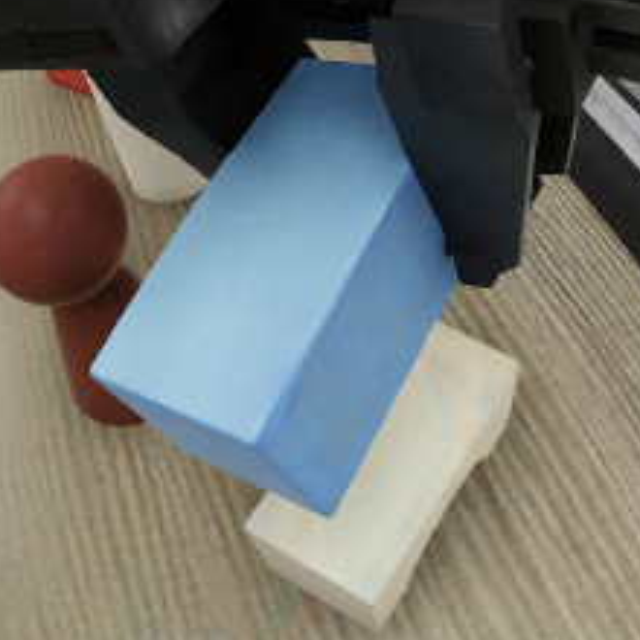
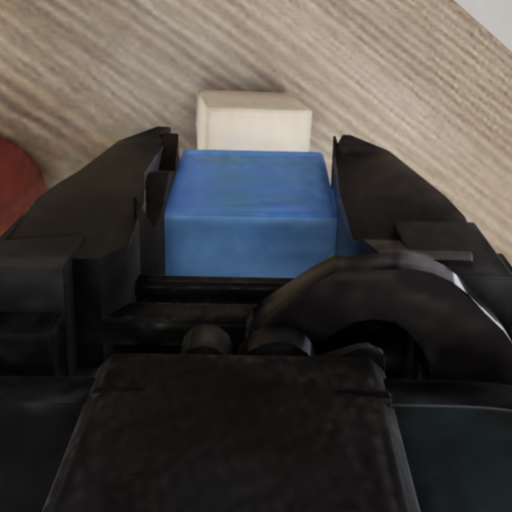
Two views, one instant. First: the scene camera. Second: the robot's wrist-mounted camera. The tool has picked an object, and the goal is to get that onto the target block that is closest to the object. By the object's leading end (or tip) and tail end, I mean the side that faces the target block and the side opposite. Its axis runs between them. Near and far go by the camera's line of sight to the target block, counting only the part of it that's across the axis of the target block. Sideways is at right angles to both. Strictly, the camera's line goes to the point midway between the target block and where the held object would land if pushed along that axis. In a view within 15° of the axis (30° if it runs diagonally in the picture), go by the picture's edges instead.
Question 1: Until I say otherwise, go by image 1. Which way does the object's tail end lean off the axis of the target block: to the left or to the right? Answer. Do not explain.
Left
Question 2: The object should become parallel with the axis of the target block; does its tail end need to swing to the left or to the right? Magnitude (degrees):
14° right
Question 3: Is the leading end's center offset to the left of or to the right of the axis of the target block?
Left
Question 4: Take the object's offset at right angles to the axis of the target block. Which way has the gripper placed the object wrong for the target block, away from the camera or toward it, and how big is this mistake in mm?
Away from the camera, 4.2 mm.
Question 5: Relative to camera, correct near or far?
Near
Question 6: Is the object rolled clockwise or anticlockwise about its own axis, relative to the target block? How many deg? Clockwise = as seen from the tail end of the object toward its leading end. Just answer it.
3° anticlockwise
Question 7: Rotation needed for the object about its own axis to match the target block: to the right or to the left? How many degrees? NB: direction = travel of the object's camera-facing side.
3° left
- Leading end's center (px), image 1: (344, 323)
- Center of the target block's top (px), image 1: (388, 439)
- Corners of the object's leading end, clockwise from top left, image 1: (353, 172), (500, 203), (332, 522), (184, 452)
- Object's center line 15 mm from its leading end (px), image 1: (311, 269)
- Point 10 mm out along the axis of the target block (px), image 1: (387, 416)
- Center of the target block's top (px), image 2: (253, 214)
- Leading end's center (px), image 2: (251, 274)
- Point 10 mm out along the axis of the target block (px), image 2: (260, 228)
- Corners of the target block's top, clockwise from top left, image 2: (205, 106), (314, 109), (298, 314), (193, 319)
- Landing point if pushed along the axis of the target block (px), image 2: (228, 214)
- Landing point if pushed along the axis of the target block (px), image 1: (358, 423)
